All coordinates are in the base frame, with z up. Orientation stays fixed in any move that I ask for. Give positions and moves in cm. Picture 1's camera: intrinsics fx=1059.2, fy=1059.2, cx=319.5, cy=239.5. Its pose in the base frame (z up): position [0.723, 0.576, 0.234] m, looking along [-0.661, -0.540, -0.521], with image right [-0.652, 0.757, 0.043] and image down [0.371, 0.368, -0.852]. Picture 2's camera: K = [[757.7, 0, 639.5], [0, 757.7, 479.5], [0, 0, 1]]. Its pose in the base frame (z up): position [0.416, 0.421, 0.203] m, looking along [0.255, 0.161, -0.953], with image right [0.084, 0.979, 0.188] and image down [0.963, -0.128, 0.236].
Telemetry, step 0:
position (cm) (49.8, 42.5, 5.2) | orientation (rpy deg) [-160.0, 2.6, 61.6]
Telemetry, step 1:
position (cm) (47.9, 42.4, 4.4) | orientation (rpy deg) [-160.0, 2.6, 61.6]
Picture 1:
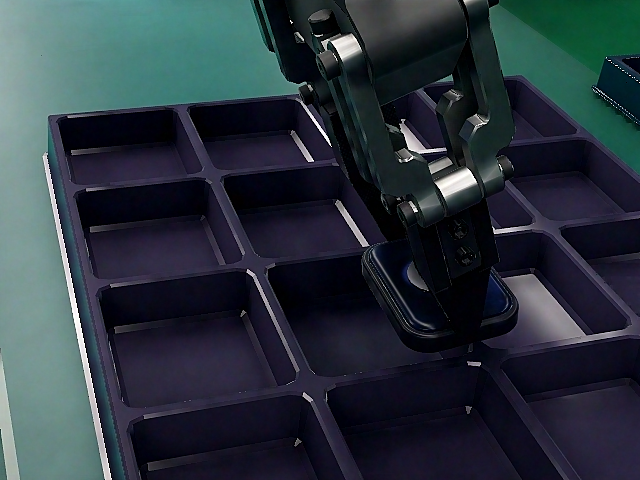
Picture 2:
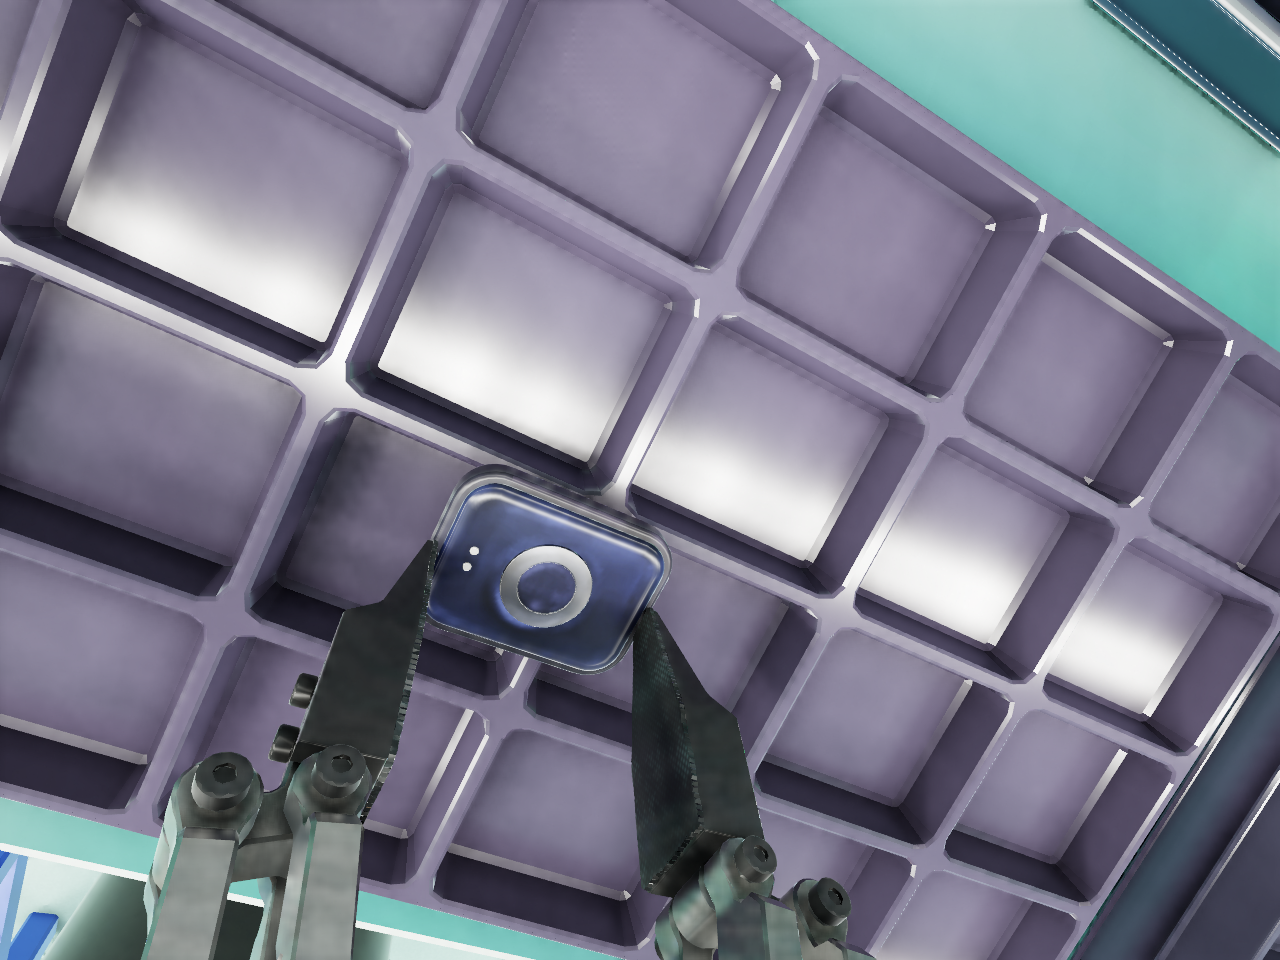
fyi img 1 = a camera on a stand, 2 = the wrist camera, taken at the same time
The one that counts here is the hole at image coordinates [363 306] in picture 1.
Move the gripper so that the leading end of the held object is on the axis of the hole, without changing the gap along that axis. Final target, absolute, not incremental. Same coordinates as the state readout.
(48.0, 39.5, 4.4)
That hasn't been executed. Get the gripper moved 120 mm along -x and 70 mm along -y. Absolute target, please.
(35.9, 35.4, 4.4)
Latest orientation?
[-160.0, 2.6, 61.6]
